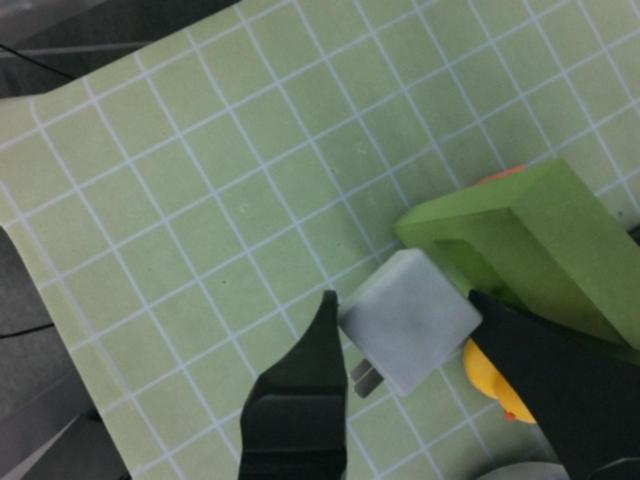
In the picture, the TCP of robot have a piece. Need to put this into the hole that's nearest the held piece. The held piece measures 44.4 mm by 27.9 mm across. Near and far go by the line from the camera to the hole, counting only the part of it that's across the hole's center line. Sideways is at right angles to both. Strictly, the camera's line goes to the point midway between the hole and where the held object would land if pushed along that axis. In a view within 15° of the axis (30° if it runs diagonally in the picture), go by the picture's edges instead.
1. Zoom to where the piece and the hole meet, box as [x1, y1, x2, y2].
[270, 100, 600, 430]
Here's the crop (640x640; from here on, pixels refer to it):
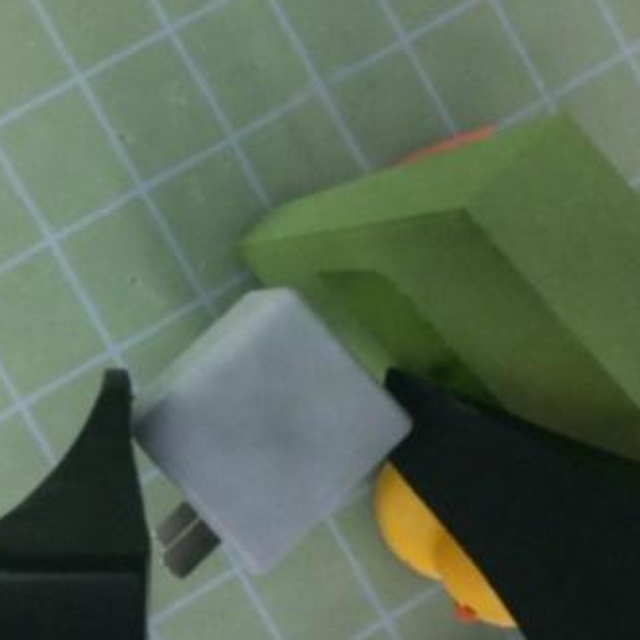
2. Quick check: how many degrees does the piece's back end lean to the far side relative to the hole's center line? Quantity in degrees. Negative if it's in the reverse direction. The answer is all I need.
-2
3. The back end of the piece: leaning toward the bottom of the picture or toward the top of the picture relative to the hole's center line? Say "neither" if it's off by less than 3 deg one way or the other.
neither
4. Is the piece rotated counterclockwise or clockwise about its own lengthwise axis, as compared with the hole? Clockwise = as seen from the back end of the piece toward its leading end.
Counterclockwise
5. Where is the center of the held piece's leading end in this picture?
[328, 346]
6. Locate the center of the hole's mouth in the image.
[403, 337]
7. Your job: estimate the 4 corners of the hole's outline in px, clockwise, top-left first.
[313, 271], [382, 269], [517, 421], [419, 389]
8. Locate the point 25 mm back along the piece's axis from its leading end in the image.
[259, 412]
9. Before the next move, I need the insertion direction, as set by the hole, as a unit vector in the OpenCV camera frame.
[0.74, -0.67, 0.04]
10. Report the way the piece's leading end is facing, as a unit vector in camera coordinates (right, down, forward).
[0.75, -0.66, 0.07]
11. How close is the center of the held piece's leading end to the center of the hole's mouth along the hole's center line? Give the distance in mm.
14.4 mm
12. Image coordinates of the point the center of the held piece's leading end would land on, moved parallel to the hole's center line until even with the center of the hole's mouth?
[367, 309]
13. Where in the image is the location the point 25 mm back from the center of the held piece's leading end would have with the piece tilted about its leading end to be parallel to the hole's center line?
[259, 412]
